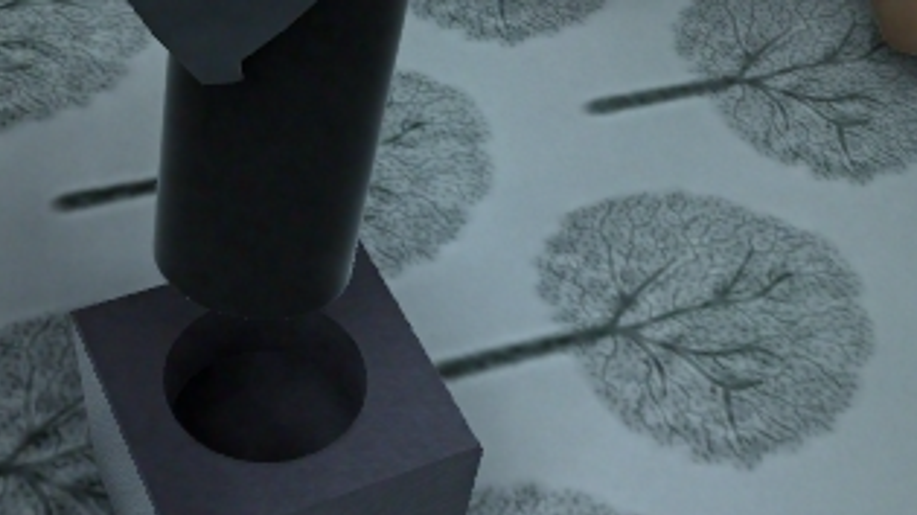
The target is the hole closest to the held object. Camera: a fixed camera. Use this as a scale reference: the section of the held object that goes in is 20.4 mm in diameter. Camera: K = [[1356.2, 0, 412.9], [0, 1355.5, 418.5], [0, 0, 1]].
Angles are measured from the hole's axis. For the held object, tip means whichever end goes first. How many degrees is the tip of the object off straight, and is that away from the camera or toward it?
11°, toward the camera
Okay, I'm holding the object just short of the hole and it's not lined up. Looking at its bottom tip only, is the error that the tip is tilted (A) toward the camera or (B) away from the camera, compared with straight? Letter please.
A
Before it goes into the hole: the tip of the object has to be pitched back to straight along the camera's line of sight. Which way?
Away from the lens
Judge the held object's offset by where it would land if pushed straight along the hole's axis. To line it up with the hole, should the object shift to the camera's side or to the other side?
the camera's side
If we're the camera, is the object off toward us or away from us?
away from us
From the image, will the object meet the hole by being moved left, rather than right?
No
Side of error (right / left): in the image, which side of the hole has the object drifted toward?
Left
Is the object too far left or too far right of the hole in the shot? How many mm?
Left, 1.5 mm
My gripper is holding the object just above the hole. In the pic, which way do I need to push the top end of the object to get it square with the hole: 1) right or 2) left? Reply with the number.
2
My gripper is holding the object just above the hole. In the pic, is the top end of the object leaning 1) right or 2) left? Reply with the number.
1
